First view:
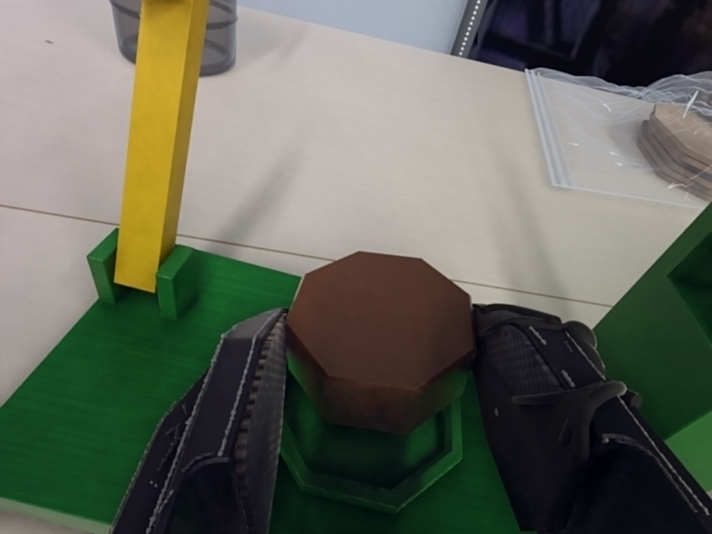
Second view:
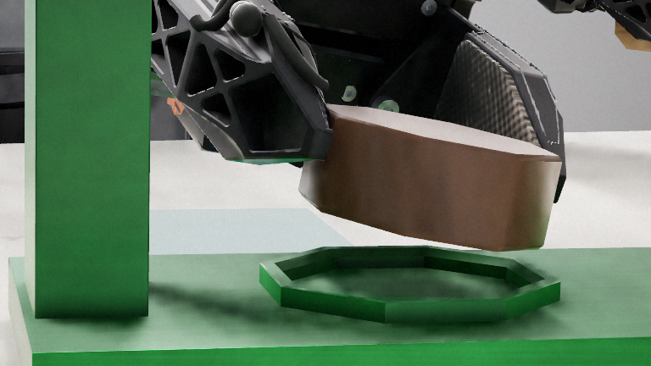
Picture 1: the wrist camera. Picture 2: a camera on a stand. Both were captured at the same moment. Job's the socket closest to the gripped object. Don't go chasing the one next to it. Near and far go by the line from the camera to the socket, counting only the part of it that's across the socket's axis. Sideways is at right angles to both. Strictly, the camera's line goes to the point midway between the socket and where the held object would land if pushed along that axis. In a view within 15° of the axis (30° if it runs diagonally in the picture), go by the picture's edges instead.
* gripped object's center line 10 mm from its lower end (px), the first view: (379, 329)
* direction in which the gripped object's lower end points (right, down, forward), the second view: [-0.20, 0.97, 0.12]
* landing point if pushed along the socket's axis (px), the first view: (368, 375)
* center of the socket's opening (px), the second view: (408, 270)
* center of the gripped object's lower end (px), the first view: (377, 354)
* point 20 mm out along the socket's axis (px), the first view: (385, 350)
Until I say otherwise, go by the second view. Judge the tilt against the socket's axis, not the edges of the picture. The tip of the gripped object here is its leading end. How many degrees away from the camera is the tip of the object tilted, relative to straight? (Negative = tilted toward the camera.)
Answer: -2.0°
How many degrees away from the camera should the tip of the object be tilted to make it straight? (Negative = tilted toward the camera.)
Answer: 2.0°
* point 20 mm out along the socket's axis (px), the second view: (411, 168)
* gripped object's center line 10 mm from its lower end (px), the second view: (429, 170)
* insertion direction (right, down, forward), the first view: [-0.20, 0.72, 0.66]
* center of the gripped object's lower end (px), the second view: (418, 222)
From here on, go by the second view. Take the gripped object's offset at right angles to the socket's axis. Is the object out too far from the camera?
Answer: No
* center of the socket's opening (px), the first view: (367, 393)
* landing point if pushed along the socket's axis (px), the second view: (416, 276)
